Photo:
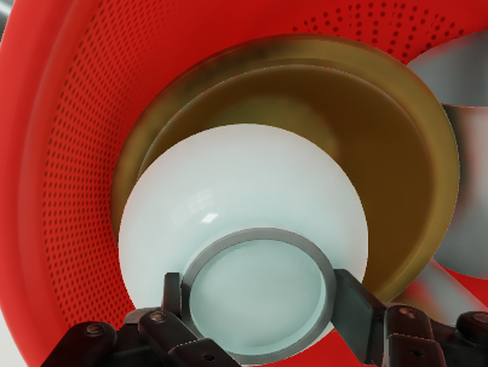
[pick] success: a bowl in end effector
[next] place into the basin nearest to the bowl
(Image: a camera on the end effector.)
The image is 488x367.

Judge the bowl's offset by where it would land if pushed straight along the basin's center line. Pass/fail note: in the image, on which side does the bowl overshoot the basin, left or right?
Left
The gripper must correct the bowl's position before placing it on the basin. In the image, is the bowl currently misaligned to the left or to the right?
To the left
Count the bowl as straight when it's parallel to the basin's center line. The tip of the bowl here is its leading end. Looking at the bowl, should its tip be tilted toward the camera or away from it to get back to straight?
toward
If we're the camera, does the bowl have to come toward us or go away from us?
away from us
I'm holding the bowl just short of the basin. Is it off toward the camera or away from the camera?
It's off toward the camera.
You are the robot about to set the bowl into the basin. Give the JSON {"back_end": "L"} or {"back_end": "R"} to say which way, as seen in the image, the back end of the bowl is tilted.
{"back_end": "R"}
